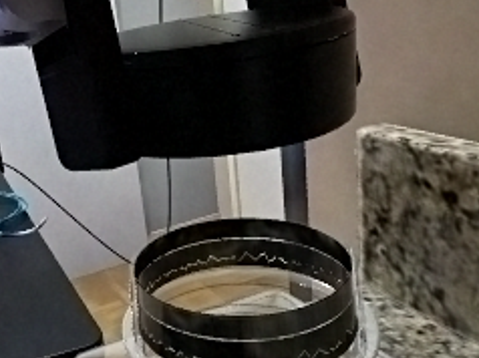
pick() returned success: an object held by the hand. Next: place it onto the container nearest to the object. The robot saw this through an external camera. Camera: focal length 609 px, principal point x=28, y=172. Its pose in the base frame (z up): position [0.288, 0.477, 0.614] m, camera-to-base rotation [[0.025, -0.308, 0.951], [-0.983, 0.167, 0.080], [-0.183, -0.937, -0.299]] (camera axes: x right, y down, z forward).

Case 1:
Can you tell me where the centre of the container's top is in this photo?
x=236, y=259

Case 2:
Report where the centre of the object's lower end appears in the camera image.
x=211, y=118

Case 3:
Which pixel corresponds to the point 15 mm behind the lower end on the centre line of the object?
x=206, y=48

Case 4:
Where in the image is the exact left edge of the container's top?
x=127, y=264

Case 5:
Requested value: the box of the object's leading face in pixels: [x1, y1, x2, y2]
[84, 89, 355, 159]

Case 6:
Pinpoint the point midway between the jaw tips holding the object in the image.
x=216, y=140

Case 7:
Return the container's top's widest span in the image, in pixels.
232 px

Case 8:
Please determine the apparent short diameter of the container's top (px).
104 px

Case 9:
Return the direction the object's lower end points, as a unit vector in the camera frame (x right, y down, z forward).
[0.17, 0.94, 0.29]

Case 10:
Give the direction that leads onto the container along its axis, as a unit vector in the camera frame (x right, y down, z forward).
[0.18, 0.94, 0.30]

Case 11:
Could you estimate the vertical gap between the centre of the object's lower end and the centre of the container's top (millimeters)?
33 mm

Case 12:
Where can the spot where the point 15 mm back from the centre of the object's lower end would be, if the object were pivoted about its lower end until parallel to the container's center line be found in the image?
x=205, y=49

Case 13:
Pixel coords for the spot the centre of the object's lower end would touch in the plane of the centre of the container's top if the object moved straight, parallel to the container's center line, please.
x=225, y=254

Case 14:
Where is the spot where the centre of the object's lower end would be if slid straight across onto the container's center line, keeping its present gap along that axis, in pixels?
x=223, y=120

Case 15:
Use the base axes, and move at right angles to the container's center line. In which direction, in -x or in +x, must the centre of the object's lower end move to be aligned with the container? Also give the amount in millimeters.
-x, 3 mm

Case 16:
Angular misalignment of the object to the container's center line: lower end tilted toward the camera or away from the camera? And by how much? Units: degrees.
toward, 1°

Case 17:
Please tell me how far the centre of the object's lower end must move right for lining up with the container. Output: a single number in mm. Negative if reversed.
2

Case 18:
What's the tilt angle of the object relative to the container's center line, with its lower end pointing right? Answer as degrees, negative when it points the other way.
-1

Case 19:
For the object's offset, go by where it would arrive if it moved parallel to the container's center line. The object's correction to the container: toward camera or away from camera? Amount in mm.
Toward camera, 3 mm.

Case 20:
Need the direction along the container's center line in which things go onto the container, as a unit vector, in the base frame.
[0.00, 0.00, -1.00]

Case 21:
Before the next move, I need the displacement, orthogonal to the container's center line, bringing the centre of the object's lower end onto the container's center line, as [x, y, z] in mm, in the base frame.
[-3.1, -1.7, 0.0]
